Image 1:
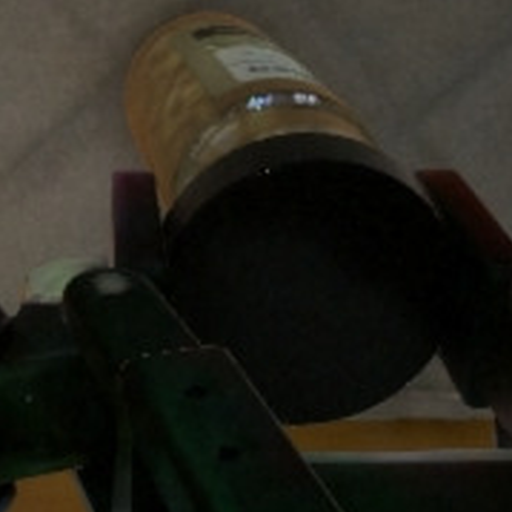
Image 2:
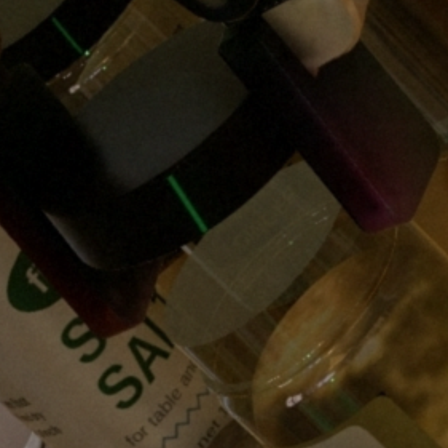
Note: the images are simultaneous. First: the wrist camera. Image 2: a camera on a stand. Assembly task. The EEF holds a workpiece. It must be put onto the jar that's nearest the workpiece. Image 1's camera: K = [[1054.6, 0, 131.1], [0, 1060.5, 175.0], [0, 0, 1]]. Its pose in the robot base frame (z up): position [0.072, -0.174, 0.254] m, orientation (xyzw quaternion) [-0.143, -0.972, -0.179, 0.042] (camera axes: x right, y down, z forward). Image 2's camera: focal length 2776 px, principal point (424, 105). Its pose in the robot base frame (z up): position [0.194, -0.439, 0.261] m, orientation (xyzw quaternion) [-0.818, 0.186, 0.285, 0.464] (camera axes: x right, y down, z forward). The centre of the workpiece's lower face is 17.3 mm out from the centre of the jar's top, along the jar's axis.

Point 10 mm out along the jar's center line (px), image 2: (207, 207)
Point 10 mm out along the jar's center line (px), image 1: (318, 250)

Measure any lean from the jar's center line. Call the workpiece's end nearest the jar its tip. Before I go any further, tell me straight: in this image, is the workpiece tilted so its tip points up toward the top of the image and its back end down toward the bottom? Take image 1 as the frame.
Yes

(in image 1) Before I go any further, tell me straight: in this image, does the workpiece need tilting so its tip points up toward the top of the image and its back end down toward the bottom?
No

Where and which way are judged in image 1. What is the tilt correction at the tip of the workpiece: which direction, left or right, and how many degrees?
Left, 6°

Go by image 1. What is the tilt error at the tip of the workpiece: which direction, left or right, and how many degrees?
Right, 6°
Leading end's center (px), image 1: (296, 266)
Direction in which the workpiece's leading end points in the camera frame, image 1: [-0.02, -0.39, 0.92]
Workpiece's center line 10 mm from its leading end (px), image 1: (308, 299)
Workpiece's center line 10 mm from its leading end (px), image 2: (159, 112)

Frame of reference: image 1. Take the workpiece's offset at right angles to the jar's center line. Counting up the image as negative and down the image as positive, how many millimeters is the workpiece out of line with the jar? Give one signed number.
-1 mm

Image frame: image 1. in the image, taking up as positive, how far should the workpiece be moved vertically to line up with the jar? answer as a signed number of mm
-1 mm
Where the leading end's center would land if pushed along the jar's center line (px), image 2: (279, 240)

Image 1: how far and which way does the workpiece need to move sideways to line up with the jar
6 mm right

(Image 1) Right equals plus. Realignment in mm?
6 mm
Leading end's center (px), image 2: (199, 163)
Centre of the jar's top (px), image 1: (300, 226)
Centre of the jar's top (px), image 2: (252, 250)
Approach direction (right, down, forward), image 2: [0.64, 0.65, 0.41]
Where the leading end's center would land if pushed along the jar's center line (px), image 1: (267, 222)

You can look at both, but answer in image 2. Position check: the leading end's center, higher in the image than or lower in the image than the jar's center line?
Higher

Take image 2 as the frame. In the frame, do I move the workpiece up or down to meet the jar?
down
